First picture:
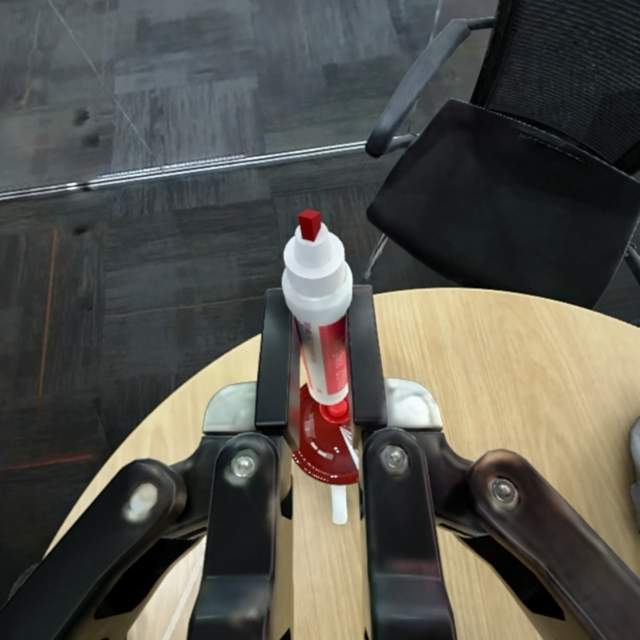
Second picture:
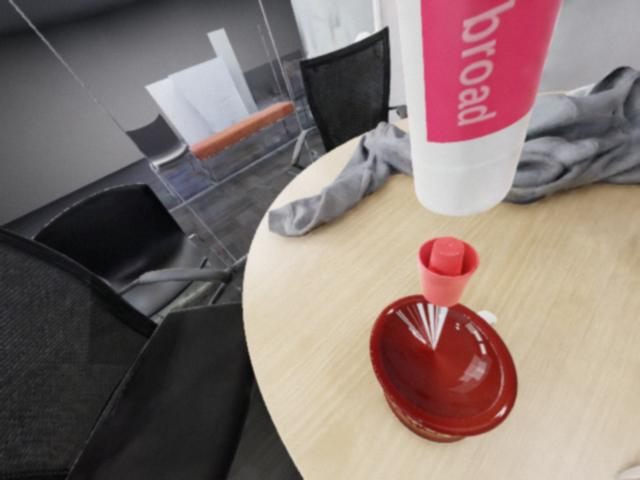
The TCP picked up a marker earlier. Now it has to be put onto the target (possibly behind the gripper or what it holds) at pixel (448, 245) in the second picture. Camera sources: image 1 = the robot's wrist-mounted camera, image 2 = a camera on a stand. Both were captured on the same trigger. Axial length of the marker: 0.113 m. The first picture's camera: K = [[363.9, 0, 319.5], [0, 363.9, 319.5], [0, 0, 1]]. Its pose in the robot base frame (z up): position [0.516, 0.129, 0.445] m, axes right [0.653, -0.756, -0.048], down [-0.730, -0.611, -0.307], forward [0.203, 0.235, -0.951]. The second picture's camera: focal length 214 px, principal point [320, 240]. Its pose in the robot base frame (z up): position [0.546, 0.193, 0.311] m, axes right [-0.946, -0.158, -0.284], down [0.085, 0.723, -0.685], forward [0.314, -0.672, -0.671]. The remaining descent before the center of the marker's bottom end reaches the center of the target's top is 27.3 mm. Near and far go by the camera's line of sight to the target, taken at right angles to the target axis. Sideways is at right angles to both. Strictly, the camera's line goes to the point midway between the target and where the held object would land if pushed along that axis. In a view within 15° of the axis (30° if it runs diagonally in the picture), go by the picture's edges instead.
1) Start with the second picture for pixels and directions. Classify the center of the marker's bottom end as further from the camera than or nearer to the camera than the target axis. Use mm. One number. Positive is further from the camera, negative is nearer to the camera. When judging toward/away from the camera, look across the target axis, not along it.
-7.0
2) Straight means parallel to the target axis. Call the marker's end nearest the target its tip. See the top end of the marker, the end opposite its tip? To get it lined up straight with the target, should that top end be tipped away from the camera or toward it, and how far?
Away from the camera, 7.5 degrees.
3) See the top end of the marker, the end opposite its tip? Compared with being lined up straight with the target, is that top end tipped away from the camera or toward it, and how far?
Toward the camera, 7.5 degrees.
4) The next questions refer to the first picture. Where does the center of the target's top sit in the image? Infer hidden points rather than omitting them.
[336, 404]
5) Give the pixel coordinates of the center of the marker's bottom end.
[328, 385]
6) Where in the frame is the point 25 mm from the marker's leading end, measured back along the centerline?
[326, 367]
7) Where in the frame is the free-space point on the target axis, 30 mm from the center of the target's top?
[336, 398]
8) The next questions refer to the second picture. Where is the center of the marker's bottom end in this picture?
[458, 188]
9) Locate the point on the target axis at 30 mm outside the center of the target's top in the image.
[463, 161]
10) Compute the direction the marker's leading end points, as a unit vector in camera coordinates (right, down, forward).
[0.40, 0.60, 0.70]
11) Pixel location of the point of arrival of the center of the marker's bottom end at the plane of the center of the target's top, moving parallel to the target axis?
[445, 261]
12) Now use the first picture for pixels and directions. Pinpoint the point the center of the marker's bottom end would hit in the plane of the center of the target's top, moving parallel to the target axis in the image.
[330, 392]
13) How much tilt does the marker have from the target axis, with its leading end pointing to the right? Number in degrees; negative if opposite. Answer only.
+0.4
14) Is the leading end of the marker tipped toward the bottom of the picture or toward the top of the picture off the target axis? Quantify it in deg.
8.4 deg down
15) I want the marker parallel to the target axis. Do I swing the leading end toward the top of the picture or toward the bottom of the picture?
Up
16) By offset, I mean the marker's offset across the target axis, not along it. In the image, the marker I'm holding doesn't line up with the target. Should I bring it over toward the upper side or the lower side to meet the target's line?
lower
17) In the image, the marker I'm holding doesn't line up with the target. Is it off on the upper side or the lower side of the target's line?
upper
